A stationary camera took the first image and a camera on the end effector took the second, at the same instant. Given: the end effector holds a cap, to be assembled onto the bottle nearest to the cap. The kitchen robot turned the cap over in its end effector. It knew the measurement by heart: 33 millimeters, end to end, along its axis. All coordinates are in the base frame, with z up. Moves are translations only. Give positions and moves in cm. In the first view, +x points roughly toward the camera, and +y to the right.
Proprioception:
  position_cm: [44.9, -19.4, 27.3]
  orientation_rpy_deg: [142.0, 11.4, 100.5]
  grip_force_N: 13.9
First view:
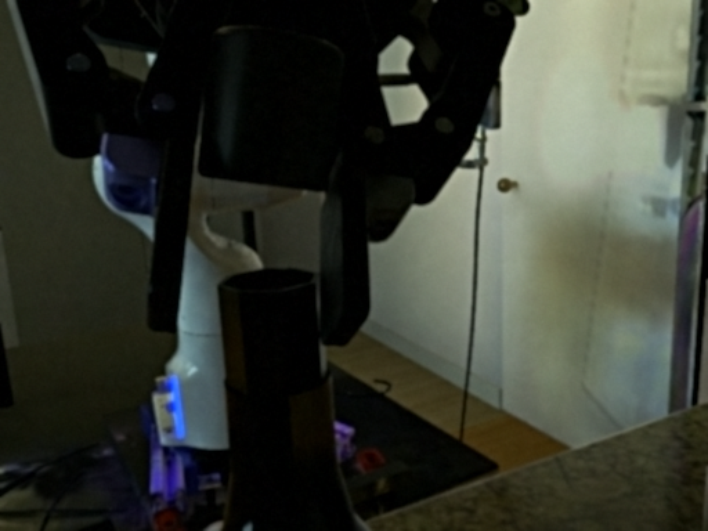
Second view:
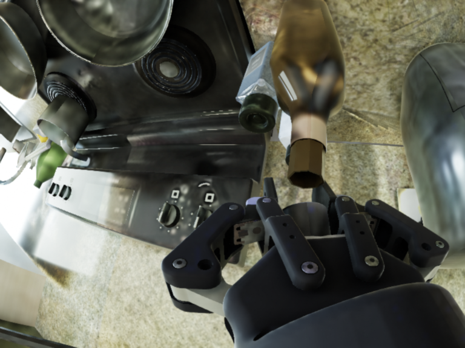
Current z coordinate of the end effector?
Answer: 27.3 cm
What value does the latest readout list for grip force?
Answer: 13.9 N
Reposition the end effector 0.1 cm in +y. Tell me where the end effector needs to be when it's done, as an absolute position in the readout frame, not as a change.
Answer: [44.9, -19.3, 27.3]
